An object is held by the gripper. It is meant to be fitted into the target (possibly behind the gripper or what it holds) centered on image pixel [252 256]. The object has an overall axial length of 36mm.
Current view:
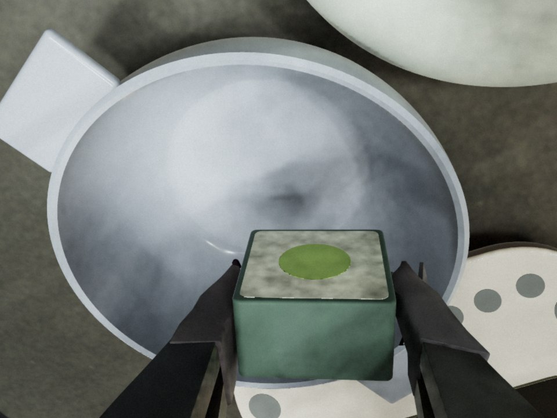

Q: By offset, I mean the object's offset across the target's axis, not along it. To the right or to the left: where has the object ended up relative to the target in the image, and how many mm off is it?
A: To the right, 19 mm
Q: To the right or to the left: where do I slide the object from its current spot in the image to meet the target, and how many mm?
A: To the left, 19 mm
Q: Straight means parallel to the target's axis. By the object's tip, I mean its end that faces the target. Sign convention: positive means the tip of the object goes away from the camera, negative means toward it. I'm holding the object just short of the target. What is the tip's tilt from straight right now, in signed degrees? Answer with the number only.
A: 11
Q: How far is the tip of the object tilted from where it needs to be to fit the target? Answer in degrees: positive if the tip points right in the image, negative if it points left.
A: +2°
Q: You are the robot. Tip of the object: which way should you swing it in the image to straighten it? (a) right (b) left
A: b
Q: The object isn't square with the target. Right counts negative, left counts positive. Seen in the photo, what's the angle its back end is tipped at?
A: 2°
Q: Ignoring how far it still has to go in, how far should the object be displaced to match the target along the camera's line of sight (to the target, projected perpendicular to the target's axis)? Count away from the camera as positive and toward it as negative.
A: +2 mm
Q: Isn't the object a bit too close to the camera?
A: Yes
